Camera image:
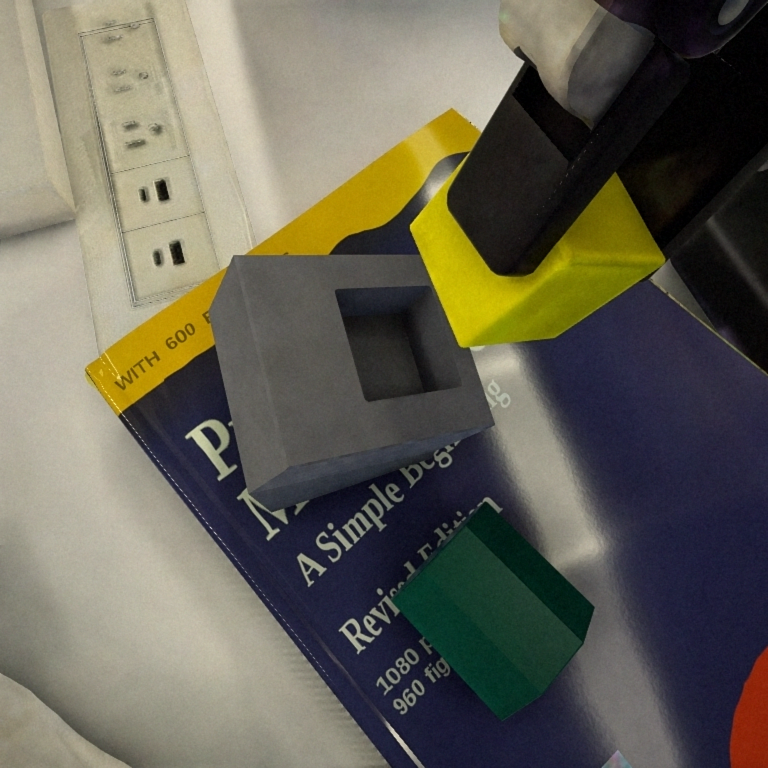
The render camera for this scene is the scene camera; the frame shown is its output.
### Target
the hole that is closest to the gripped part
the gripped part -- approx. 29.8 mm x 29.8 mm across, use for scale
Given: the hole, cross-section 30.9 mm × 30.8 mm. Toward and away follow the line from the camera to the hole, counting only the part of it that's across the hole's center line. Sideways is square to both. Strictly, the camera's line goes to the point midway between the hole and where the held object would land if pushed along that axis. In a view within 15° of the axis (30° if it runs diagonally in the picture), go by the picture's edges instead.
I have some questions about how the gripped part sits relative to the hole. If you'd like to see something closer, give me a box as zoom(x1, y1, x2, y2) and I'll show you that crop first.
zoom(300, 100, 680, 480)
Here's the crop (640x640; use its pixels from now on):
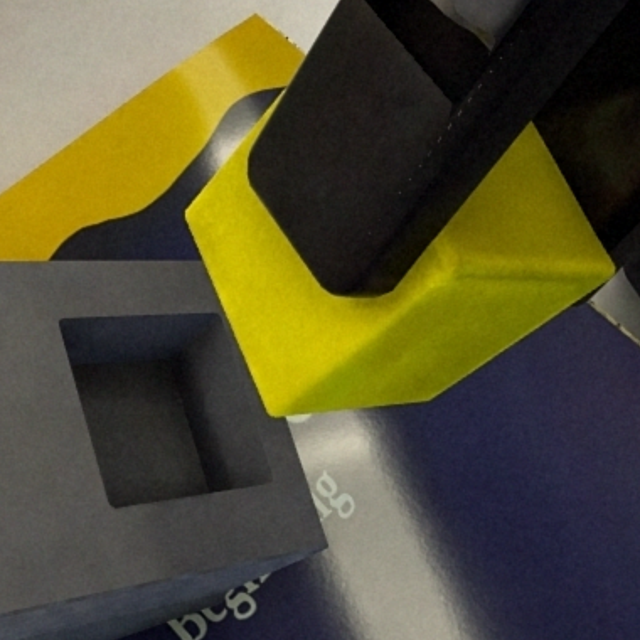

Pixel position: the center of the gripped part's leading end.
(308,311)

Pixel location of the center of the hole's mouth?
(169,403)

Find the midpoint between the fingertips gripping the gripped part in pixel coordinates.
(414,251)

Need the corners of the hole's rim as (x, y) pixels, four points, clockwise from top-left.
(56,318), (219,312), (274,482), (110,509)

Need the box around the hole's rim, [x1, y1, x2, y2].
[56, 312, 274, 509]

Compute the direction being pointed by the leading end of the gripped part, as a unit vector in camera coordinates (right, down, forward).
[-0.48, 0.42, 0.77]

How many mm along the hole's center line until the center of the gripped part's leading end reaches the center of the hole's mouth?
31.9 mm

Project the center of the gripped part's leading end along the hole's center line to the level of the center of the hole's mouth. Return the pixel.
(186,407)

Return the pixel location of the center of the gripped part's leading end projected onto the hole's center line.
(288,305)

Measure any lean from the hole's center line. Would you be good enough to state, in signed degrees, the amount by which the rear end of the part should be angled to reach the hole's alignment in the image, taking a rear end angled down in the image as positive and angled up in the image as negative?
+3.2°

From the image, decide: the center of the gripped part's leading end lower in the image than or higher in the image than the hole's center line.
lower

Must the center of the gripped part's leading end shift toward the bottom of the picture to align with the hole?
no

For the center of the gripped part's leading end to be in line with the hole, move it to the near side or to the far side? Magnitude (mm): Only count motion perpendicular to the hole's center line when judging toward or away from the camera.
near side, 2.2 mm

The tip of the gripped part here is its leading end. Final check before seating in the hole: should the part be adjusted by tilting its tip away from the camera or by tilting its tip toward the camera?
It should be adjusted by tilting its tip 5.6° away from the camera.

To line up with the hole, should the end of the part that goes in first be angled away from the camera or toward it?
away
